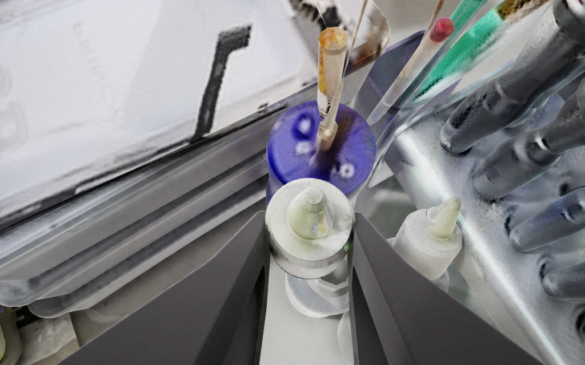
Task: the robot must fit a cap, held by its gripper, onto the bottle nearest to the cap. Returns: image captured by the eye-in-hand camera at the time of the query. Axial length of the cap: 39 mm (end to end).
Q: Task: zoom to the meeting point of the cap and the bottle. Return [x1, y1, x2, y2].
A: [200, 130, 390, 320]
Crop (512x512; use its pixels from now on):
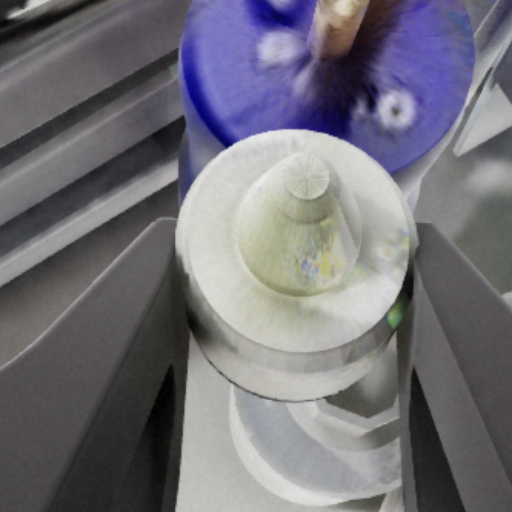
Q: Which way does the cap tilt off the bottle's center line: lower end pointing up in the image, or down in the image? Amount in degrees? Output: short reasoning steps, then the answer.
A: Lower end at (288, 296)
30 mm back along its center line: (294, 208)
If it were straight, that would be at (298, 236)
The difference has a component of 28.2 px up in the image
At about 11.92 px/mm, that's 28.2 / 11.92 = 2.4 mm
Its rear end leans asin(2.4 / 30) = 5° that way, so its lower end points down in the image
Final answer: down, 5°
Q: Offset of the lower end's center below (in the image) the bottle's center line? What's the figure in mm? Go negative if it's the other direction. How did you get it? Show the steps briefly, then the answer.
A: Lower end at (288, 296), bottle at (364, 361)
Gap along the axis ≈ 37.3 mm
Pushed straight on, it lands at (281, 341)
Its miss has a component of 20.4 px up in the image
Scale that way ≈ 7.37 px/mm
Offset = 20.4 / 7.37 = 2.8 mm
Final answer: -2.8
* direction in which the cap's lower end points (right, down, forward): [0.02, 0.37, 0.93]
